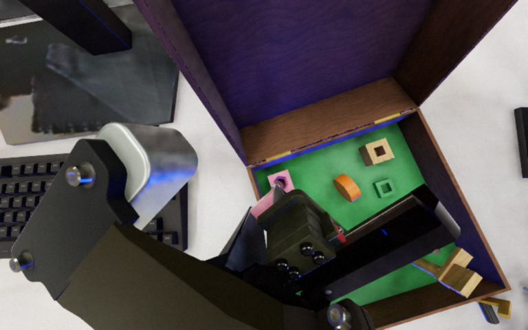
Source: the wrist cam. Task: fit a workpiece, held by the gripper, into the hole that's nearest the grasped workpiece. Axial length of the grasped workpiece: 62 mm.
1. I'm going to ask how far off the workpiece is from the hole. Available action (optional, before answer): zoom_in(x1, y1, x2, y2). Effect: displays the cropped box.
zoom_in(230, 120, 330, 220)
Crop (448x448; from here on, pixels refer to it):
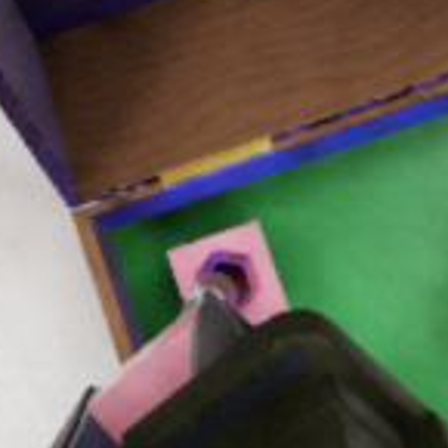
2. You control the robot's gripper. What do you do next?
Swing the workpiece's upper end 11 degrees right and 19 degrees up in the image, pivoting on its lower end. Move the workpiece 3.3 mm right and 2.8 mm up in the image. Then push it straight in.
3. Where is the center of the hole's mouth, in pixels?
(227, 281)
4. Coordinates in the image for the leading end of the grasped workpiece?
(215, 291)
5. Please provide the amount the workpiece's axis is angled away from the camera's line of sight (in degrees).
20 degrees
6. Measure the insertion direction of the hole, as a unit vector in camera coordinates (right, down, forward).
[0.08, 0.14, 0.99]
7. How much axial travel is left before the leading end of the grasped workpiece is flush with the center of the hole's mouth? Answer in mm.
Unclear when looking along the axis: probably 0 to 13 mm. A look from the side would help.
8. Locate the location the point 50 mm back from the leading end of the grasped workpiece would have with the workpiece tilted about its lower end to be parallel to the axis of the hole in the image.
(215, 284)
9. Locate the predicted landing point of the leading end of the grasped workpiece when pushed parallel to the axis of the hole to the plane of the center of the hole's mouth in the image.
(215, 292)
